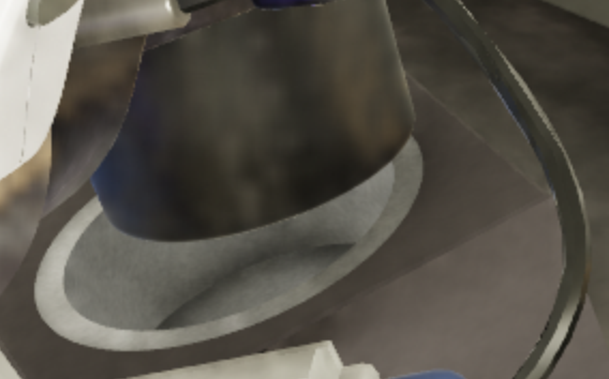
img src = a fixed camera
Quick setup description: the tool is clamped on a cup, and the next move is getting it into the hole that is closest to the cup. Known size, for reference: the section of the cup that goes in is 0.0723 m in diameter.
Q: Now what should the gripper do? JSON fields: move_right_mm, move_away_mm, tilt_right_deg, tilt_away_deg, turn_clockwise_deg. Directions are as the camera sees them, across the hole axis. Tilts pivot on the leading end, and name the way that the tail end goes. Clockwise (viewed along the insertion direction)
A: {"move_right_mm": -11.3, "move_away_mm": -5.1, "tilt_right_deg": -4, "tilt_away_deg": -8, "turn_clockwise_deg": 0}
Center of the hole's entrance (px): (227, 223)
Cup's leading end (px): (263, 173)
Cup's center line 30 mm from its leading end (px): (219, 45)
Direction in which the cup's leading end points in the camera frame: [0.28, 0.88, 0.37]
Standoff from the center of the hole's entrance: 5.2 mm
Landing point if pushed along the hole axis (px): (272, 192)
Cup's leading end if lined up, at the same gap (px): (219, 203)
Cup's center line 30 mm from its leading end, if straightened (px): (214, 55)
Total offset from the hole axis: 12.4 mm
